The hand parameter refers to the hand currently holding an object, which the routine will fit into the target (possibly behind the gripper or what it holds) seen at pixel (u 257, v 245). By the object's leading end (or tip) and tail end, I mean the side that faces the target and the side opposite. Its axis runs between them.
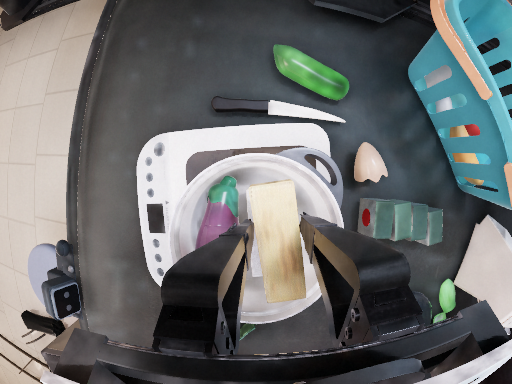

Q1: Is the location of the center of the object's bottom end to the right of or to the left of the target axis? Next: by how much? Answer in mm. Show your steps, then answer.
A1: Leading end at (279, 242), target at (257, 245)
Gap along the axis ≈ 5.1 mm
Pushed straight in, it lands at (278, 240)
Its miss has a component of 21.2 px to the right
Scale that way ≈ 1.58 px/mm
Offset = 21.2 / 1.58 = 13.4 mm
=> right, 13.4 mm

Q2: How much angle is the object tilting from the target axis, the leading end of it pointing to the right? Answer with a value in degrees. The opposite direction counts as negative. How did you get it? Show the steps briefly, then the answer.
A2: Leading end at (279, 242)
10 mm back along its center line: (280, 248)
If it were straight, that would be at (281, 246)
The difference has a component of 1.4 px to the left
At about 1.75 px/mm, that's 1.4 / 1.75 = 0.8 mm
Its tail end leans asin(0.8 / 10) = 5° that way, so its leading end points to the right
=> 5

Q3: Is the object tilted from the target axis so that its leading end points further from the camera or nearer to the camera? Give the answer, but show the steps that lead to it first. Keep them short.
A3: If it were straight, the object would be seen about 16° from end-on
It's seen about 21° from end-on
Its tail end leans 21 - 16 = 5° further from the camera, so its leading end points nearer to the camera
=> nearer

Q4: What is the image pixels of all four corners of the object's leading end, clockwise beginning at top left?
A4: (249, 184), (291, 178), (304, 290), (267, 296)

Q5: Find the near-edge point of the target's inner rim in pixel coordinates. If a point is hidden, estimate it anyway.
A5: (233, 158)

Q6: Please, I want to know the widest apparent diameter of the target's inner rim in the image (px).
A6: 171 px

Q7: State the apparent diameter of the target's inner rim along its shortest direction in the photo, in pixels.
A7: 164 px

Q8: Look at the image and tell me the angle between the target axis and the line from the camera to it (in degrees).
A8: 16°

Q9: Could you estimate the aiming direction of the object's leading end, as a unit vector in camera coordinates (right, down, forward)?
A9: [0.04, -0.15, 0.99]
